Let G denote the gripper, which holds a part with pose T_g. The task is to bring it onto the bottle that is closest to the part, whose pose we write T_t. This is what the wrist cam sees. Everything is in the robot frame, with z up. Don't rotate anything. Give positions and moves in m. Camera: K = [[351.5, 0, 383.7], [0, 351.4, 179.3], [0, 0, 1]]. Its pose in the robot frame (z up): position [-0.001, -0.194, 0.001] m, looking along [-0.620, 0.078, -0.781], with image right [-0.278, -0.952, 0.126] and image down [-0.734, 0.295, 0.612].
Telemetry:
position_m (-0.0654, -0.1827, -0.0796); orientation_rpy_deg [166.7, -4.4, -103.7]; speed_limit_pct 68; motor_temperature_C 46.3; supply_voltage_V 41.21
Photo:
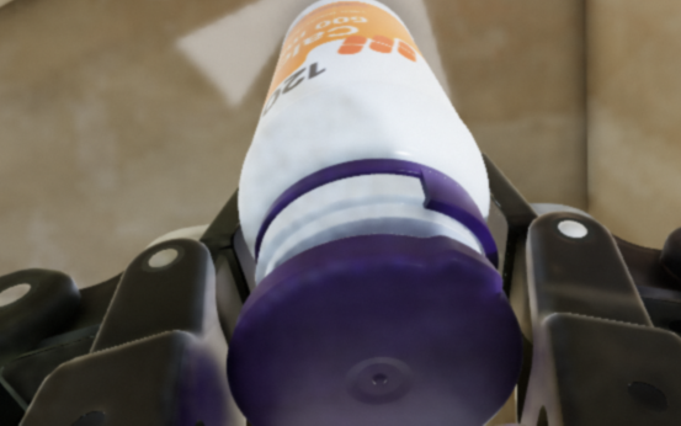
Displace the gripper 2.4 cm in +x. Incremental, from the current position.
(0.0240, 0.0000, 0.0000)

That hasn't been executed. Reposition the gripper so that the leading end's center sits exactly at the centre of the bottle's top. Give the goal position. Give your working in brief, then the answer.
Now at (-0.0654, -0.1827, -0.0796)
Move by (-0.0002, -0.0006, -0.0076)
x: -0.0654 - 0.0002 = -0.0656
y: -0.1827 - 0.0006 = -0.1833
z: -0.0796 - 0.0076 = -0.0872
=> (-0.0656, -0.1833, -0.0872)
